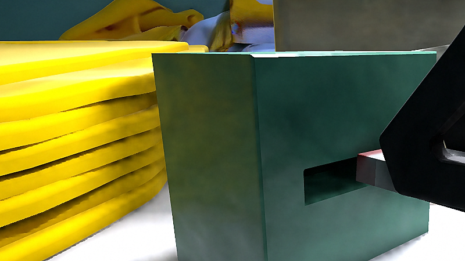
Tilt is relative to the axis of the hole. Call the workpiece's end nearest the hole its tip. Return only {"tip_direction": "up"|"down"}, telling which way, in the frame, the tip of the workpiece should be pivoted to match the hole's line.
{"tip_direction": "down"}
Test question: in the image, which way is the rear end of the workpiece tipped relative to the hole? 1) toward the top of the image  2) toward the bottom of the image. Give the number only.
2
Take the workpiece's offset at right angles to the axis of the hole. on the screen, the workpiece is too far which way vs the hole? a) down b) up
b
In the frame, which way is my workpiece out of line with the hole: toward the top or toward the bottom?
top
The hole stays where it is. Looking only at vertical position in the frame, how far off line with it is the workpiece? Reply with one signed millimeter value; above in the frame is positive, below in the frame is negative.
+6.3 mm
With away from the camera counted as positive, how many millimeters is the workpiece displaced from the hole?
14.7 mm
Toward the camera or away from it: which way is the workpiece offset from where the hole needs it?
Away
